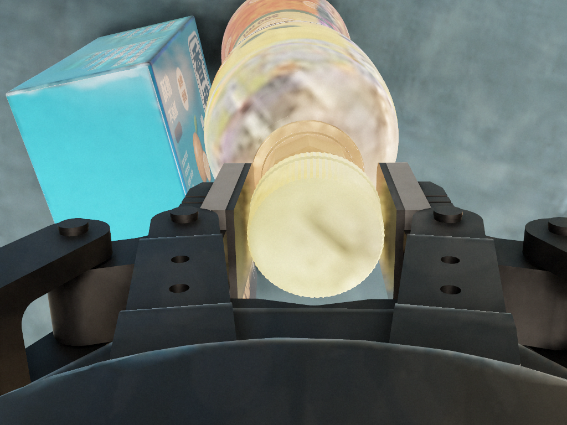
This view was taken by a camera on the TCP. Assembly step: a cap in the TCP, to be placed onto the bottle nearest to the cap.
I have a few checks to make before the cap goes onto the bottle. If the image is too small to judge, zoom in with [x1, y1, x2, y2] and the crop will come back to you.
[150, 80, 400, 330]
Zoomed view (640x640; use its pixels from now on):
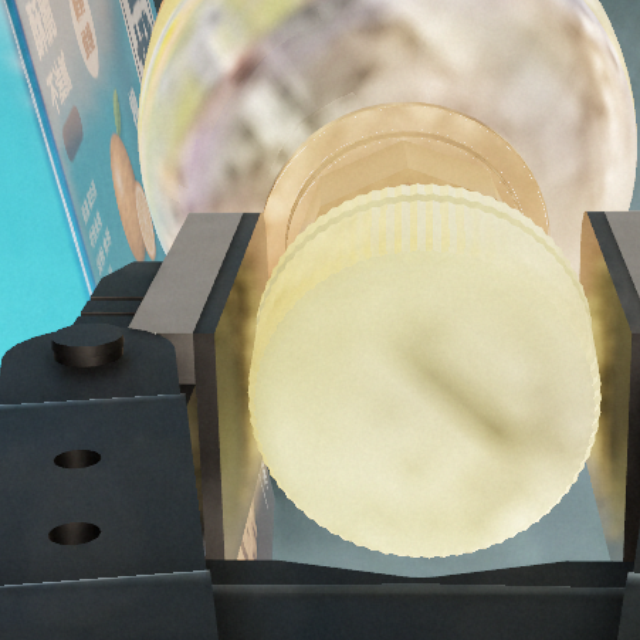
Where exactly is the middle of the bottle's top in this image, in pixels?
(410, 285)
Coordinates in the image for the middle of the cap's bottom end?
(423, 342)
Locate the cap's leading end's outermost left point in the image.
(257, 358)
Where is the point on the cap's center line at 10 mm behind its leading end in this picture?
(421, 389)
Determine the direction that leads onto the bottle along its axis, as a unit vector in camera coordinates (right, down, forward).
[-0.01, -0.38, 0.92]
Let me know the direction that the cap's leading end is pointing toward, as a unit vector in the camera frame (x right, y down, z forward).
[0.05, -0.40, 0.91]
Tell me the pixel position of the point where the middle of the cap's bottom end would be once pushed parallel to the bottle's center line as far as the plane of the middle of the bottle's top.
(412, 260)
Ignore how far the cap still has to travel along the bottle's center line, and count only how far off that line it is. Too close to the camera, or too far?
Too close.
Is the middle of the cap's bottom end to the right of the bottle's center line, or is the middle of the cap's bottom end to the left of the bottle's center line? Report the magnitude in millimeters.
right, 0.5 mm
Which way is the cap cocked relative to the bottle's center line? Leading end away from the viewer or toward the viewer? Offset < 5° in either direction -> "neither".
neither
